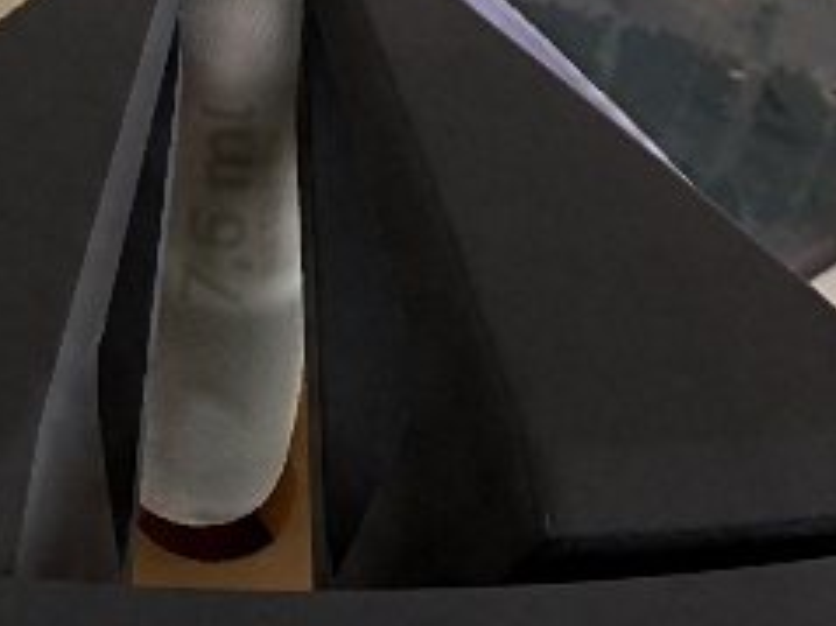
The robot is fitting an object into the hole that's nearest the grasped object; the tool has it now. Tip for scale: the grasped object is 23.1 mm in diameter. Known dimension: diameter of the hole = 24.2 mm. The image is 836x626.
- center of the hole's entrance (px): (211, 484)
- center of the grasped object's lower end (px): (198, 469)
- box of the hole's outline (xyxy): [123, 412, 298, 562]
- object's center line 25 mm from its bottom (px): (209, 342)
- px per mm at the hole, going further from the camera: 6.2
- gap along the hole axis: 5.0 mm
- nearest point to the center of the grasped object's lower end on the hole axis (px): (213, 467)
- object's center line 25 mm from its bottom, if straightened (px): (209, 364)

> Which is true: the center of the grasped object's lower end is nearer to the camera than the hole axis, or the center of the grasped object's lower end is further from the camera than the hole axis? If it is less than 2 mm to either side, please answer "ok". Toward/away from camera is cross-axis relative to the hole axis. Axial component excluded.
ok

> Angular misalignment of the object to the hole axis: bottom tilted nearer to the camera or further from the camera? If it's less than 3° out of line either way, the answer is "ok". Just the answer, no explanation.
nearer
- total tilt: 7.8°
